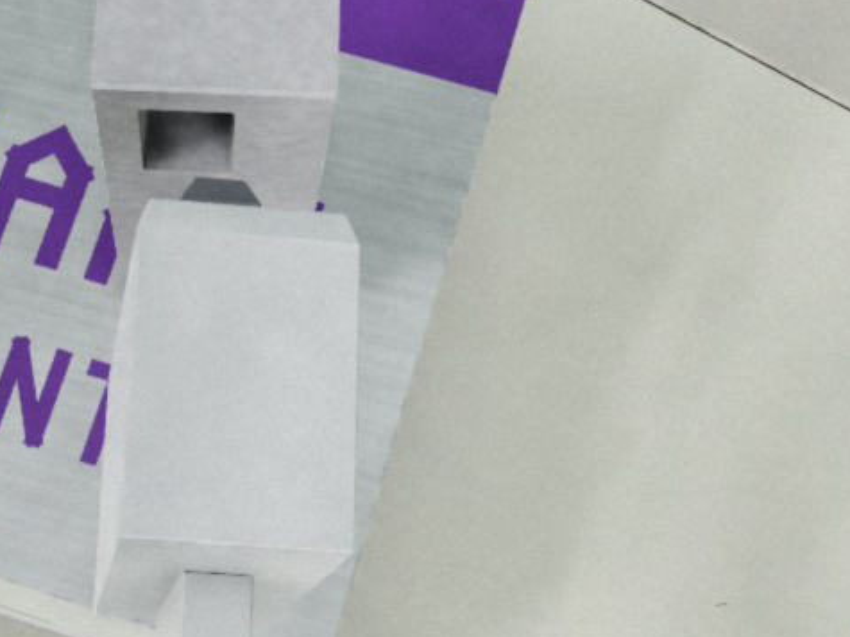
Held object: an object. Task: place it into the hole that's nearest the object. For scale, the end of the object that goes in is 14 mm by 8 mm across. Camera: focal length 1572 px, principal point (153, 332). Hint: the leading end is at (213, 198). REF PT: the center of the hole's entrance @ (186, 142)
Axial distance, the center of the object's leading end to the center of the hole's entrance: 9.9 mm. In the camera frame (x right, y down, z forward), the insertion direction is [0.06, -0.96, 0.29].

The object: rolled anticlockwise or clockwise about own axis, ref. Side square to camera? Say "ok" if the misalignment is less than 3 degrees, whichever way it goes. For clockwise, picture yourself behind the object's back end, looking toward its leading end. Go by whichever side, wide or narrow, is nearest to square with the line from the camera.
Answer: clockwise

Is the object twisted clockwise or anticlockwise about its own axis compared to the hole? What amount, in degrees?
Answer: clockwise, 6 degrees

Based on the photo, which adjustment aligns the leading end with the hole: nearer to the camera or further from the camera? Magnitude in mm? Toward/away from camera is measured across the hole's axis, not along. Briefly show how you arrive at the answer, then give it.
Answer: Leading end at (213, 198), hole at (186, 142)
Gap along the axis ≈ 9.9 mm
Pushed straight in, it lands at (218, 109)
Its miss has a component of 34.7 px nearer to the camera
Scale that way ≈ 3.91 px/mm
Offset = 34.7 / 3.91 = 8.9 mm
=> further, 8.9 mm

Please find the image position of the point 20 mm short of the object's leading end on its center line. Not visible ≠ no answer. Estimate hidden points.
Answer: (204, 388)

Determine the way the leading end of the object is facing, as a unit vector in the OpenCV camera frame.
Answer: [0.06, -0.95, 0.31]

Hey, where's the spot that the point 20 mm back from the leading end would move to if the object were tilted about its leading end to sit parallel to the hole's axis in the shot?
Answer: (204, 389)
